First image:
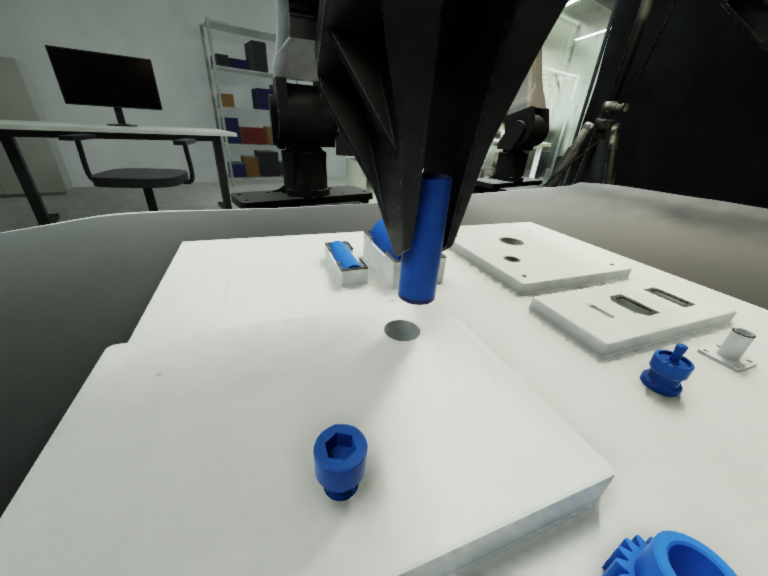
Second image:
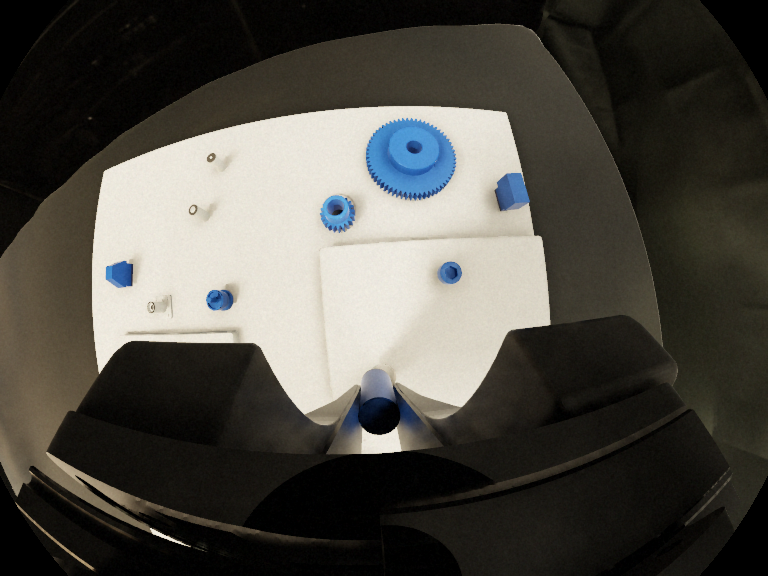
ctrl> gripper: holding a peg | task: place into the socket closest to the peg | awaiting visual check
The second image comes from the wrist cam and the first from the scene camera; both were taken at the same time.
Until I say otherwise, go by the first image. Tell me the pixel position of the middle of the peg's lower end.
(416, 296)

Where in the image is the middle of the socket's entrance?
(402, 329)

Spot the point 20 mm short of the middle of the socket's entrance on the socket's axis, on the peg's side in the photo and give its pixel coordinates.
(405, 292)

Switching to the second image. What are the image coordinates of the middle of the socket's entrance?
(382, 377)

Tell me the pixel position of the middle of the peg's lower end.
(376, 382)

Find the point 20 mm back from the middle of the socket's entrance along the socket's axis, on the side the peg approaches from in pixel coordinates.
(383, 386)

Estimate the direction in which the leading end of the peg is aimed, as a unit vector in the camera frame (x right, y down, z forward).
[-0.05, 0.05, 1.00]

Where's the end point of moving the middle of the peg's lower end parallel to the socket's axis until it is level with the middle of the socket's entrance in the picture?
(375, 374)

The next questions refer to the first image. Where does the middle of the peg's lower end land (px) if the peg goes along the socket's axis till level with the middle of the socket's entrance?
(412, 331)

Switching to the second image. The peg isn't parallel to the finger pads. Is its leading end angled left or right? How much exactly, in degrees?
0°

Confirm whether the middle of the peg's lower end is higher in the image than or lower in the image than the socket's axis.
higher

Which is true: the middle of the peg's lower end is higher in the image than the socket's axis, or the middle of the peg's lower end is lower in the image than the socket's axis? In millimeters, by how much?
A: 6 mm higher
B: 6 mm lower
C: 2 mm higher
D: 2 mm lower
C

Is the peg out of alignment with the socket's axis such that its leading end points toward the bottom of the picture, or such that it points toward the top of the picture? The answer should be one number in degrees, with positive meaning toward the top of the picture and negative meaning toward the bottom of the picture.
0

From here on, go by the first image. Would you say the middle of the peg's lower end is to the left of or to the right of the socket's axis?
right
